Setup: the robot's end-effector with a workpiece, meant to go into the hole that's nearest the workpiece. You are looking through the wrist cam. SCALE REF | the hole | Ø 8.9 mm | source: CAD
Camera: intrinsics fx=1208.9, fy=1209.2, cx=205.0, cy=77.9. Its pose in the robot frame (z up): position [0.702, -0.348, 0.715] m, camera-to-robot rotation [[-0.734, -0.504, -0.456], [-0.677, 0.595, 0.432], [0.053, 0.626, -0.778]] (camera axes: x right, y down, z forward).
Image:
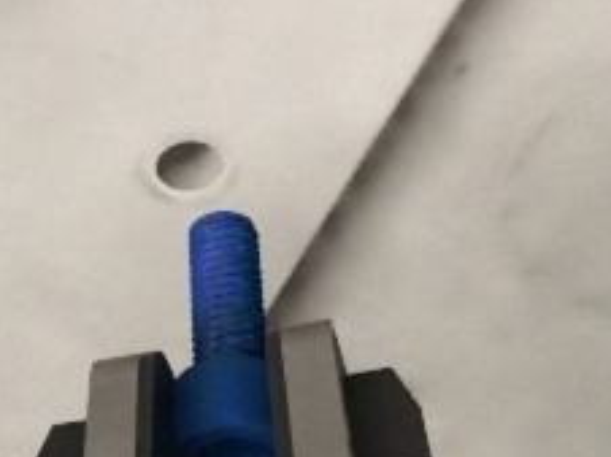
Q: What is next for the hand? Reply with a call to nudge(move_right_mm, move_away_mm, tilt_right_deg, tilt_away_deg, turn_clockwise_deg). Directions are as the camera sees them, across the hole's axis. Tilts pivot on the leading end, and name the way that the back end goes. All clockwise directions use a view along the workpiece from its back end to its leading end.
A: nudge(-3.5, 8.2, 1, -8, 0)

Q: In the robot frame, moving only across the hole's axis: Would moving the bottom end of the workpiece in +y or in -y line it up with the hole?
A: +y

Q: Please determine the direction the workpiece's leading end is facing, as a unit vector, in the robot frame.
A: [0.08, -0.11, -0.99]

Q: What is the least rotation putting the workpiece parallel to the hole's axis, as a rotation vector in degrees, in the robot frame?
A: [6, 5, 0]

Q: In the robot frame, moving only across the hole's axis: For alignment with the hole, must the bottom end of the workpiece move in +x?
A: No
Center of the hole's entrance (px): [190, 167]
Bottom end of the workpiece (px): [223, 231]
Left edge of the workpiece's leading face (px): [188, 233]
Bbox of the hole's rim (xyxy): [156, 142, 223, 191]
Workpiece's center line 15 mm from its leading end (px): [229, 343]
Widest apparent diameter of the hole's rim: 67 px
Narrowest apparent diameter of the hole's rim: 49 px
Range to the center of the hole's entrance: 16.4 cm
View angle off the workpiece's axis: 54°
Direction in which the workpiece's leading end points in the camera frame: [-0.04, -0.73, 0.68]
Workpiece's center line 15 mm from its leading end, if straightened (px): [232, 332]
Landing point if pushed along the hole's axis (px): [213, 119]
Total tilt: 8°
